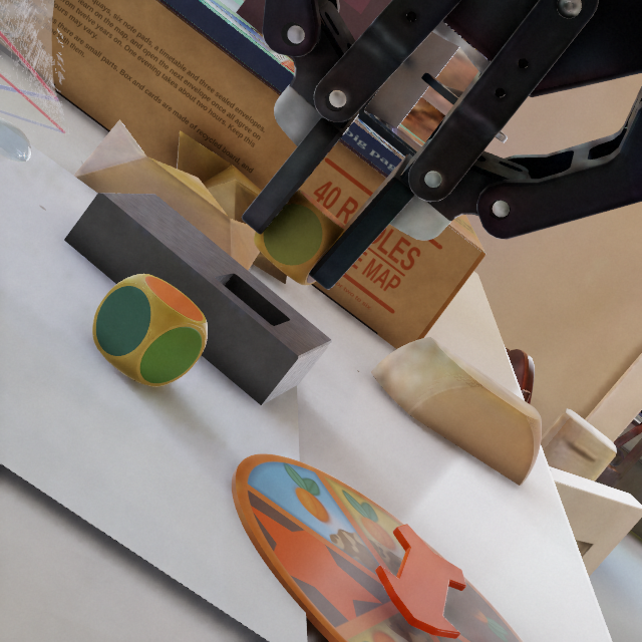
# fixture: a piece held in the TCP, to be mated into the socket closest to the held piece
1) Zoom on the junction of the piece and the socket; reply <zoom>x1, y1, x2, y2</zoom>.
<zoom>190, 190, 360, 360</zoom>
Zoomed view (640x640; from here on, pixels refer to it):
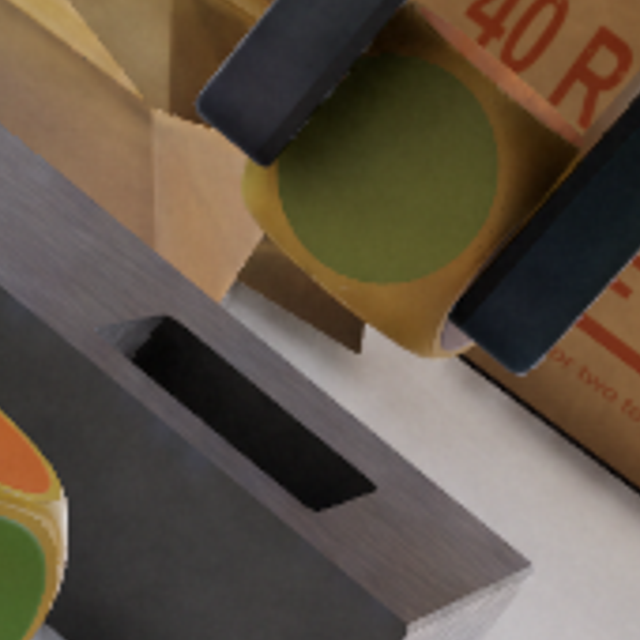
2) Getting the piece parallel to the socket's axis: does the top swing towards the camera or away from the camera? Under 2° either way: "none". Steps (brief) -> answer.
If it were straight, the piece would be seen about 79° from end-on
It's seen about 82° from end-on
Its top leans 82 - 79 = 3° away from the camera, so its lower end points towards the camera
Final answer: towards
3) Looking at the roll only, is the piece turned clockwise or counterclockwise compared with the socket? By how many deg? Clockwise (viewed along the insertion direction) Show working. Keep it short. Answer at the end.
Across its lower end, its midline runs from (245, 196) to (434, 366)
Matched to the socket, that would run from (241, 195) to (437, 366)
So it's rolled about 6° clockwise
Final answer: clockwise, 6°
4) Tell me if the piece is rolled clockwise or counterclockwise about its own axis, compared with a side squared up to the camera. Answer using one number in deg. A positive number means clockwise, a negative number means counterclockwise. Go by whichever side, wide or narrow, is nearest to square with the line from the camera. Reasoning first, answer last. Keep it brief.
Across its lower end, its midline runs from (245, 196) to (434, 366)
Square to the camera, that would run from (238, 196) to (439, 365)
So it's rolled about 15° clockwise
Final answer: +15
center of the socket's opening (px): (239, 410)
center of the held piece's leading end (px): (339, 281)
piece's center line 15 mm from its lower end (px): (470, 124)
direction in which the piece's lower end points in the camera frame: [-0.64, 0.75, 0.15]
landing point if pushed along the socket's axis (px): (239, 410)
